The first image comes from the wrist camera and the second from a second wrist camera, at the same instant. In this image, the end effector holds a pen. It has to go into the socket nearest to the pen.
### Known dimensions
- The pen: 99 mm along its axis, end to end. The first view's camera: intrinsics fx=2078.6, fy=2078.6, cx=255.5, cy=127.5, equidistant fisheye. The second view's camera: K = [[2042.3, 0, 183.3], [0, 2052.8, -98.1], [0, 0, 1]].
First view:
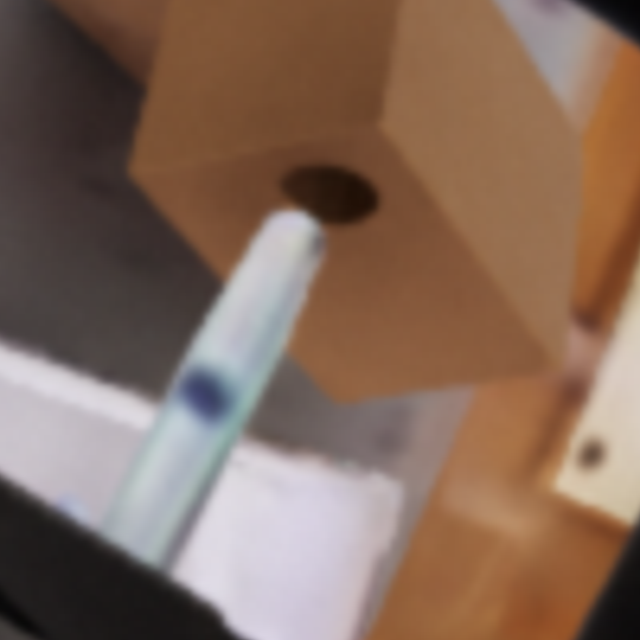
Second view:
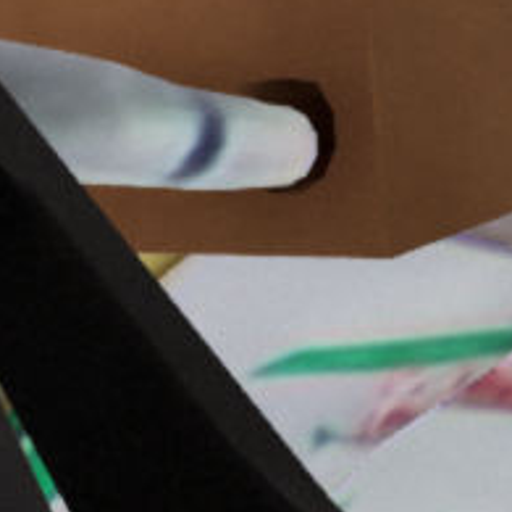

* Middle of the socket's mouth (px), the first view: [327, 195]
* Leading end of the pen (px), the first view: [301, 224]
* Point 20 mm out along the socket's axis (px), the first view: [300, 350]
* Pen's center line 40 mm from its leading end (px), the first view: [146, 527]
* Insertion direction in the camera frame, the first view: [0.16, -0.78, 0.60]
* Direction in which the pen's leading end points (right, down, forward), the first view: [0.38, -0.69, 0.61]
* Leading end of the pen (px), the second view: [287, 146]
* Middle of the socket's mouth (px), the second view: [281, 130]
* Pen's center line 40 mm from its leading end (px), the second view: [71, 120]
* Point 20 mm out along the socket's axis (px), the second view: [155, 160]
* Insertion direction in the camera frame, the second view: [0.55, -0.03, 0.84]
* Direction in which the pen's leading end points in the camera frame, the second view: [0.40, 0.15, 0.90]
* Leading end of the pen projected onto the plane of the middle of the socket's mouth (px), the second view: [329, 135]
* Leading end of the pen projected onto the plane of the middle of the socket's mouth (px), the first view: [311, 168]
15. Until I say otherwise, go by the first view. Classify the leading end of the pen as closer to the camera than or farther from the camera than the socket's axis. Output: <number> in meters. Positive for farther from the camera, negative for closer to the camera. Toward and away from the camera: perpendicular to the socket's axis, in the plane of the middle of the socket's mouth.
-0.004
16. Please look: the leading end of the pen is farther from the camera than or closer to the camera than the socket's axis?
Closer
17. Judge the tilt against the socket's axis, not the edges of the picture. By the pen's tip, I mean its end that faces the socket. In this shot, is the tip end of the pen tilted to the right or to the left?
It's tilted to the right.
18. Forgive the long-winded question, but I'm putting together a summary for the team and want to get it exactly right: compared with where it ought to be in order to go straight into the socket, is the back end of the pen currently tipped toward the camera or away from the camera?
Toward
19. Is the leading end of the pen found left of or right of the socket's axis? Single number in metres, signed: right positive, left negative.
-0.002
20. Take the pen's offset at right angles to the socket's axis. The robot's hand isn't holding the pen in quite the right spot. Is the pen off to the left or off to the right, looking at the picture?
It's off to the left.
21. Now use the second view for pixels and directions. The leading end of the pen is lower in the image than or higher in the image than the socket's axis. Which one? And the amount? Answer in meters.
Lower, 0.001 m
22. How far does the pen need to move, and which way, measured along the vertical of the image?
1 mm toward the top
